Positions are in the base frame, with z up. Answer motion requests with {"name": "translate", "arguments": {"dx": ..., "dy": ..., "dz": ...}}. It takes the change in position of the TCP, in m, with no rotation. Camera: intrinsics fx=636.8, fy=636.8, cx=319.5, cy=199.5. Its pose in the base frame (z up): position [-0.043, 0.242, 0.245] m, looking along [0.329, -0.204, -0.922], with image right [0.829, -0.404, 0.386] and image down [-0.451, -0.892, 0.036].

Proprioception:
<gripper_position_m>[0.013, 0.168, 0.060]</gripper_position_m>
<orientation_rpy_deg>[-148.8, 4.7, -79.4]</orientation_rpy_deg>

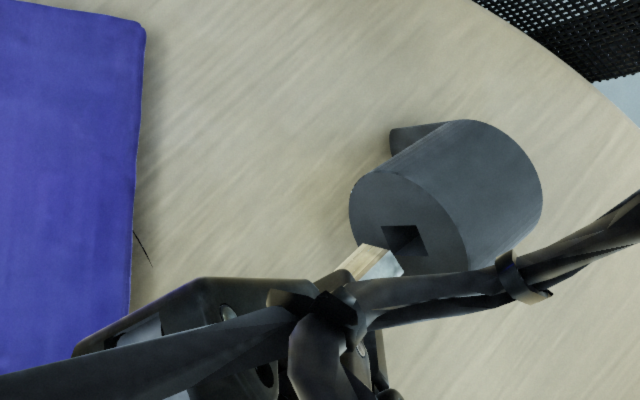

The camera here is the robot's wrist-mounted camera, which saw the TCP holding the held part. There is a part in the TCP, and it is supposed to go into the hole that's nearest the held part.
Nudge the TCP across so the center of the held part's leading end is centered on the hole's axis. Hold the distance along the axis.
{"name": "translate", "arguments": {"dx": 0.001, "dy": 0.001, "dz": 0.003}}
